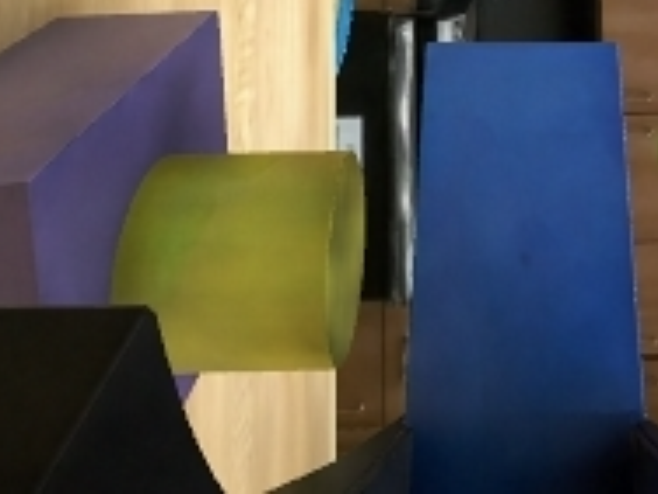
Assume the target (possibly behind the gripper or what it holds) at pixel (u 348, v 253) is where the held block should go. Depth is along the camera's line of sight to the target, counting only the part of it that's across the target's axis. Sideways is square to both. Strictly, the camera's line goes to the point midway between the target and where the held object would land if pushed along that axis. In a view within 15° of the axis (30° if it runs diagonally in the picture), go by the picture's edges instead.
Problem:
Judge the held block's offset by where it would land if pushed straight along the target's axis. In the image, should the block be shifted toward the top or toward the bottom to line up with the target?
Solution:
Toward the top
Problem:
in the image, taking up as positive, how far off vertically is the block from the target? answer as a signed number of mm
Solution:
-5 mm
